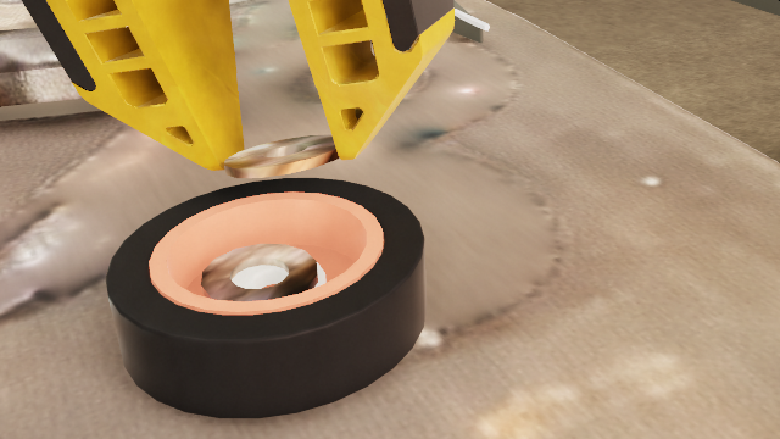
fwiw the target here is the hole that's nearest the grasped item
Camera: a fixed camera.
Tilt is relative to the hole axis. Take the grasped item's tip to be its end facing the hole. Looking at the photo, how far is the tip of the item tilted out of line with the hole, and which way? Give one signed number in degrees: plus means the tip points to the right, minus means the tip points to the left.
5°
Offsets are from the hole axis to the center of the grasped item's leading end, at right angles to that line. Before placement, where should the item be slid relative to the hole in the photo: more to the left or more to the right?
It should be slid more to the left.
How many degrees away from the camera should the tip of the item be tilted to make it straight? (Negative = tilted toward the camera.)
13°
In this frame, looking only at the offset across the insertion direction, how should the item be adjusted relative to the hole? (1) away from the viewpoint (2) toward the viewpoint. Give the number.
2
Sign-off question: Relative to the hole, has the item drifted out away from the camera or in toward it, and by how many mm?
Out away from the camera, 22.0 mm
